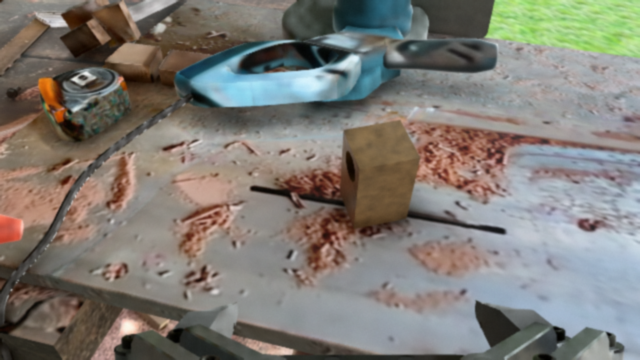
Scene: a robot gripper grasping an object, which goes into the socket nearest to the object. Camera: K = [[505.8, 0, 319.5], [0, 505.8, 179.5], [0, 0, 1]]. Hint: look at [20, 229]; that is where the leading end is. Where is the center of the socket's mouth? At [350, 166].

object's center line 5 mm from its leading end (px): [12, 229]
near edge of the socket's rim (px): [354, 165]
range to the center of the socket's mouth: 38.7 cm
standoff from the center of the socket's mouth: 236 mm
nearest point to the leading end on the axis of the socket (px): [20, 229]
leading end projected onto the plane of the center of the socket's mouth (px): [350, 167]
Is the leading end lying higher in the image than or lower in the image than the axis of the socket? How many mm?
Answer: 0 mm
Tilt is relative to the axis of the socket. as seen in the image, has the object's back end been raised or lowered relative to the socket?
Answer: it's been raised.
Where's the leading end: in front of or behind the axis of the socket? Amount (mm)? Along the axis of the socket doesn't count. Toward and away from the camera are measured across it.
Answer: Hard to tell from this view: probably between 2 mm in front and 12 mm behind. I'd look again from closer, or from another side.
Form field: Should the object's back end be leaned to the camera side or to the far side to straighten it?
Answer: The back end should be leaned 6° to the far side.
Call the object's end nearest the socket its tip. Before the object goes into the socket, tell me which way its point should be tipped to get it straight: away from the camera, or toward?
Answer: Toward
